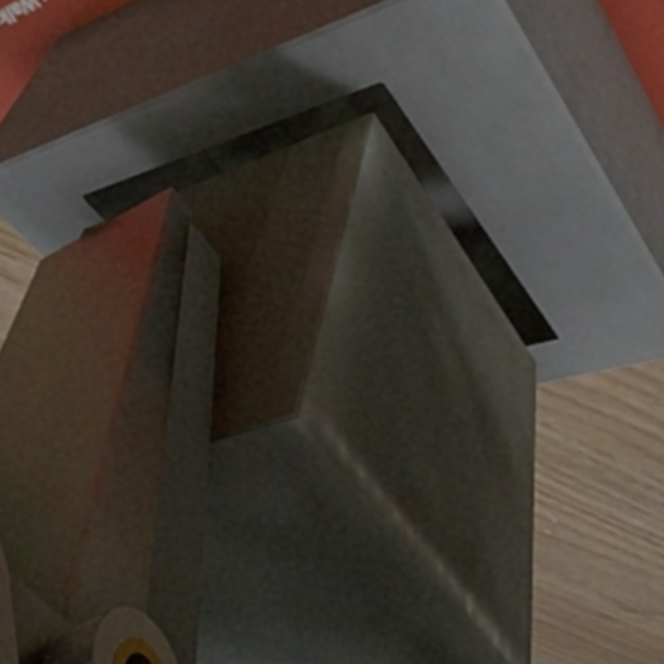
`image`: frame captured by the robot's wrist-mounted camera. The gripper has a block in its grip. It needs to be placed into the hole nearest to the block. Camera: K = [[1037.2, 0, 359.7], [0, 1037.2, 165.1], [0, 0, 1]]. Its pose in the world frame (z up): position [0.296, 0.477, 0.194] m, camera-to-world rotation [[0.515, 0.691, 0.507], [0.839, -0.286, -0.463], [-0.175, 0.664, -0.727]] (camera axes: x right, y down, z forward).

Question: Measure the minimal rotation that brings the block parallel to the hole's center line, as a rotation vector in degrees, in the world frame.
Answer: [4, 4, 0]

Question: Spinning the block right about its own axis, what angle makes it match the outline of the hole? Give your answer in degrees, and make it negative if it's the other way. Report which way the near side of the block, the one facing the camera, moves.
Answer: -0.3

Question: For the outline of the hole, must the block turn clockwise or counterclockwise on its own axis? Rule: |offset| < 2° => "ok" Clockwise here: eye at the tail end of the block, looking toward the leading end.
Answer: ok

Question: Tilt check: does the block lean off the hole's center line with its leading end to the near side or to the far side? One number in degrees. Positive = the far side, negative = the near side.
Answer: 5.8

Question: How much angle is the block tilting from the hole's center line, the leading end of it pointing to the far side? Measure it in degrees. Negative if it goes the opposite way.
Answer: 5.8

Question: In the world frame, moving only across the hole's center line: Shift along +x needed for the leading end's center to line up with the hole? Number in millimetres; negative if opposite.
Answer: 1.2

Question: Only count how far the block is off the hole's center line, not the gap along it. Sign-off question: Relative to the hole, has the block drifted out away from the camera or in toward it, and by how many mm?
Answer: In toward the camera, 1.3 mm

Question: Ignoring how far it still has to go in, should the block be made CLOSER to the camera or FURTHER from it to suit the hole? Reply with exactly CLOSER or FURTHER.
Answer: FURTHER

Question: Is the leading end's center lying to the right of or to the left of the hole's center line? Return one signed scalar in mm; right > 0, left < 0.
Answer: -0.3

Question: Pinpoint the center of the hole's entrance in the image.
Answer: [322, 268]

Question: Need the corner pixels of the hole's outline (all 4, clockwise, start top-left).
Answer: [81, 196], [382, 81], [559, 338], [279, 401]

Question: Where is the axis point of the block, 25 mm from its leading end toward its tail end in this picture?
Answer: [279, 418]

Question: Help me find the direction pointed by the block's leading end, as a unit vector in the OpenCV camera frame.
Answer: [0.15, -0.59, 0.79]

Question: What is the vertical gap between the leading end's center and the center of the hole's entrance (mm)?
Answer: 7.5 mm

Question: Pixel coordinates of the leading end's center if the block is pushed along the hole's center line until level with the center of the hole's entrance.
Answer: [321, 262]

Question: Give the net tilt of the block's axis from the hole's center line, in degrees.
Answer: 5.8°

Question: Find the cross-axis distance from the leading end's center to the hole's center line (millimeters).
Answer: 1.3 mm
